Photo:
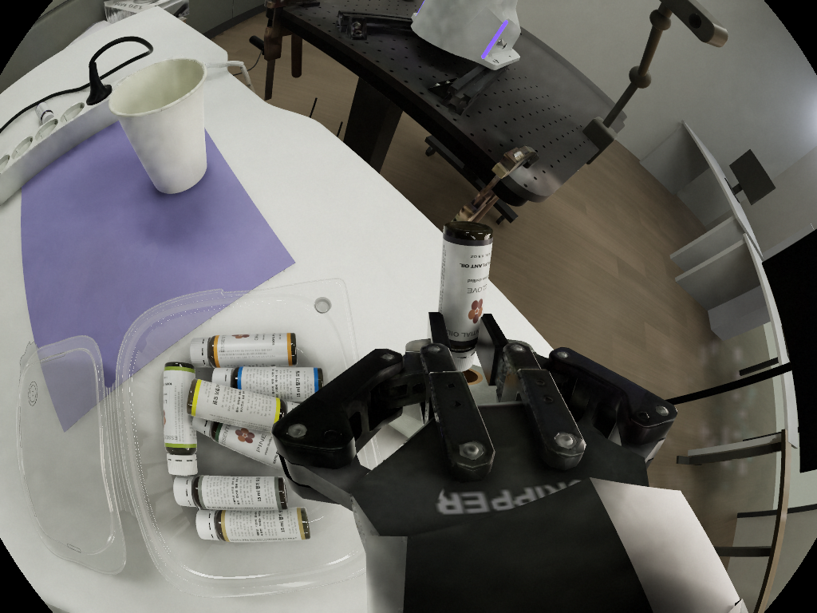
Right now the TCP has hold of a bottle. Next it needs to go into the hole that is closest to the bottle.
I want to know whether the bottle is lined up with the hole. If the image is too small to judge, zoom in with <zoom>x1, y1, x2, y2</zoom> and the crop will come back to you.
<zoom>340, 230, 560, 450</zoom>
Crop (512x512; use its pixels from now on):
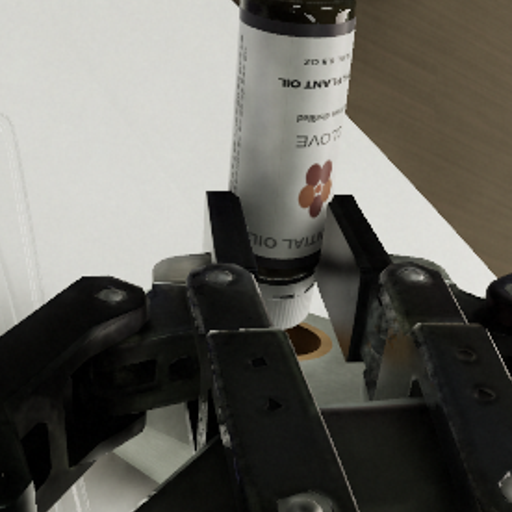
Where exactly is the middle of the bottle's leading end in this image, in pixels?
(267, 304)
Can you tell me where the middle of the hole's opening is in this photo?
(274, 336)
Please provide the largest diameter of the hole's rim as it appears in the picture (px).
94
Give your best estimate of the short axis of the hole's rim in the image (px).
35
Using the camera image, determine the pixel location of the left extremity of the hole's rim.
(227, 329)
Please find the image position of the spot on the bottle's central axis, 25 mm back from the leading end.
(277, 218)
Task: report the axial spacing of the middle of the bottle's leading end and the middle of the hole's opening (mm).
10.1
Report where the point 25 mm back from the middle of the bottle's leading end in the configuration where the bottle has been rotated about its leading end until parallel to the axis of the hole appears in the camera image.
(280, 207)
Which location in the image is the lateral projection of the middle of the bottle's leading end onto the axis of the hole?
(280, 300)
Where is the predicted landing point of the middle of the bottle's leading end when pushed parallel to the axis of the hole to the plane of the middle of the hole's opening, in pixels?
(261, 341)
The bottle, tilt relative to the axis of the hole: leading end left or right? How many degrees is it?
0.6° right
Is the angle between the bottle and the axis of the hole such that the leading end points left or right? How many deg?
0.6° right
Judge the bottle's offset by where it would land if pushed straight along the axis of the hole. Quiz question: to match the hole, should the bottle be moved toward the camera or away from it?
Away from it
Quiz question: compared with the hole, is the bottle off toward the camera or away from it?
Toward it
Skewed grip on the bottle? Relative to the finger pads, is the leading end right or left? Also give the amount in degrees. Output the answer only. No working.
0.3° left
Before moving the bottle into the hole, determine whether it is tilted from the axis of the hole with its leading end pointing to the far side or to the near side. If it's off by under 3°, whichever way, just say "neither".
Far side
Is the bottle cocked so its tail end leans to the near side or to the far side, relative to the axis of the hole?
Near side
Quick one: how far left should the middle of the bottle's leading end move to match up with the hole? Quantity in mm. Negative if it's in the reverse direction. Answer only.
-3.1
